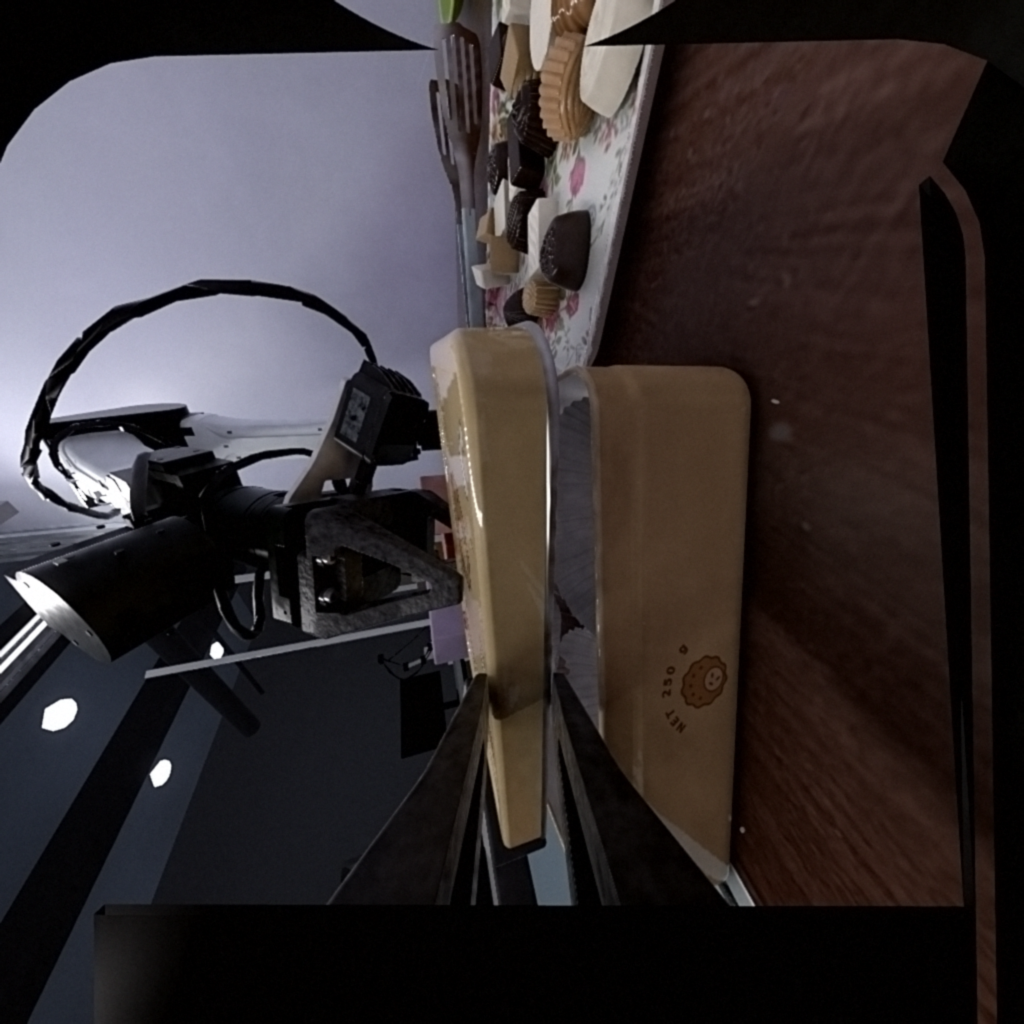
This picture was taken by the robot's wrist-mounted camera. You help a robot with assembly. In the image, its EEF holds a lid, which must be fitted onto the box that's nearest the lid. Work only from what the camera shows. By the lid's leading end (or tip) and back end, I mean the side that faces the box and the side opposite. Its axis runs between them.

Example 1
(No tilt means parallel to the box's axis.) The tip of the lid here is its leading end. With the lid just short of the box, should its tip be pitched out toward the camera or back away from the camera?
Back away from the camera
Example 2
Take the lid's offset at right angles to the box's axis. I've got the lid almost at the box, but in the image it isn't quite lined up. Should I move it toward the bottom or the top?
bottom
